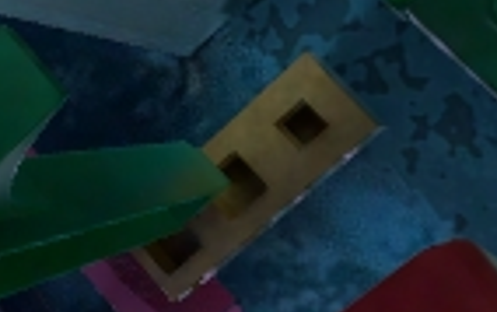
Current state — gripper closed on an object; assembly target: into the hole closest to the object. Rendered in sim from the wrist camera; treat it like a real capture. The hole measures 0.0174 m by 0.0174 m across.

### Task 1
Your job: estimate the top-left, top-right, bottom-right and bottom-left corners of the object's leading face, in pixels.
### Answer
(164, 179), (199, 145), (233, 183), (196, 216)
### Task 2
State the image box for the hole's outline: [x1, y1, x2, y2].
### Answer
[196, 149, 270, 222]
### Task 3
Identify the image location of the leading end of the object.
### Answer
(198, 181)
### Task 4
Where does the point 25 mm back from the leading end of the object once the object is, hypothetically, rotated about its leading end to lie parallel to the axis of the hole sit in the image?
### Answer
(175, 185)
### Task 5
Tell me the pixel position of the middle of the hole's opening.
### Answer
(232, 185)
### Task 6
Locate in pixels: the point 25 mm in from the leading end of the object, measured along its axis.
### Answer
(175, 186)
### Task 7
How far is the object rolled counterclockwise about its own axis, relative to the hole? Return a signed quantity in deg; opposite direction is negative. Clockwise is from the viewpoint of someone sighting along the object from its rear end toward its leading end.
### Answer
0
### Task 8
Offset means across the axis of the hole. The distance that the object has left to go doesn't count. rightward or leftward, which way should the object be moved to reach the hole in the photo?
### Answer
rightward
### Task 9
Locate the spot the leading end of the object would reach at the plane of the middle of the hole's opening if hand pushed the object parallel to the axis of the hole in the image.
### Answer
(203, 180)
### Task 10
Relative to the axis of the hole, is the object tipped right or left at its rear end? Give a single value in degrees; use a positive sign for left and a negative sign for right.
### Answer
0
